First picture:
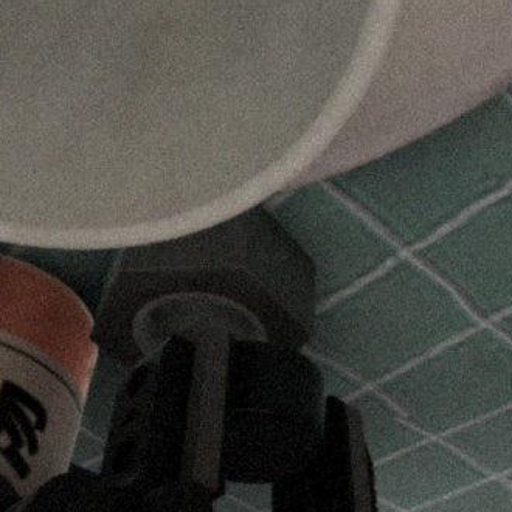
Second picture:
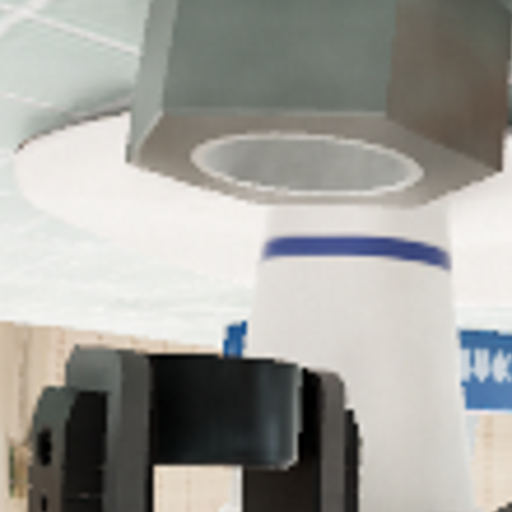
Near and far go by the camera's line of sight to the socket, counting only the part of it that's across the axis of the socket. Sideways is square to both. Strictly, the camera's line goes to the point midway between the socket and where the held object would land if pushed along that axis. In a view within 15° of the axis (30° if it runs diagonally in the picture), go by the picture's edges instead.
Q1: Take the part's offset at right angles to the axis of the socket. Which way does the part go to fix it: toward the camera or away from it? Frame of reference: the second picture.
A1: Toward the camera, 21 mm.
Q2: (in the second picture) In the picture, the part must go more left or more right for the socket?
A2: More right
